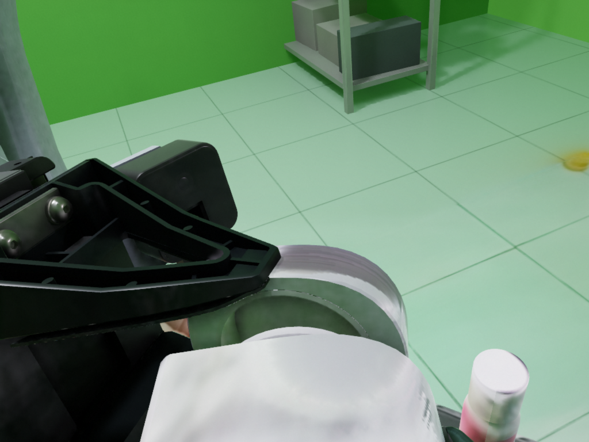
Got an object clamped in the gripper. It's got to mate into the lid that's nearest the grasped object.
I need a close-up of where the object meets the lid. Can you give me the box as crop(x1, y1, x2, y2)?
crop(110, 92, 460, 442)
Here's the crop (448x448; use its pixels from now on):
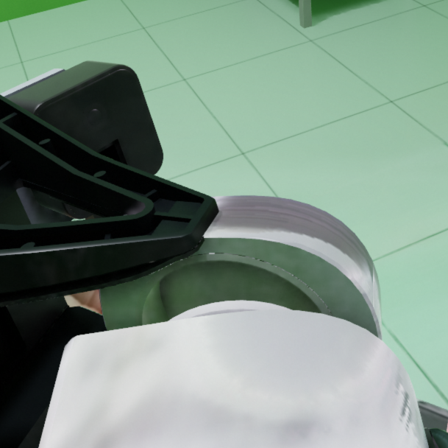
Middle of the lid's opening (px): [235, 340]
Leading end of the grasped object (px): [240, 378]
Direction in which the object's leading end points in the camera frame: [0.00, -0.50, 0.86]

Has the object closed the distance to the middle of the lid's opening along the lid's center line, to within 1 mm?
No
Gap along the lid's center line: 13 mm
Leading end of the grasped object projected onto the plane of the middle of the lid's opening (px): [254, 327]

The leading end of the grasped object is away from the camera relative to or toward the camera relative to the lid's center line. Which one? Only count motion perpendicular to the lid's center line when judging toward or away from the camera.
Toward

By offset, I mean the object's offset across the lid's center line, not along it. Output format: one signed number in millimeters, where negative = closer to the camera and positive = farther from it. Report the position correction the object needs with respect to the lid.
5

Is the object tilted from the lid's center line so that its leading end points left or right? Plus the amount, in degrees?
Left, 12°

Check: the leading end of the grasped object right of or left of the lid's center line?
Right

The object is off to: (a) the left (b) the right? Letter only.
b
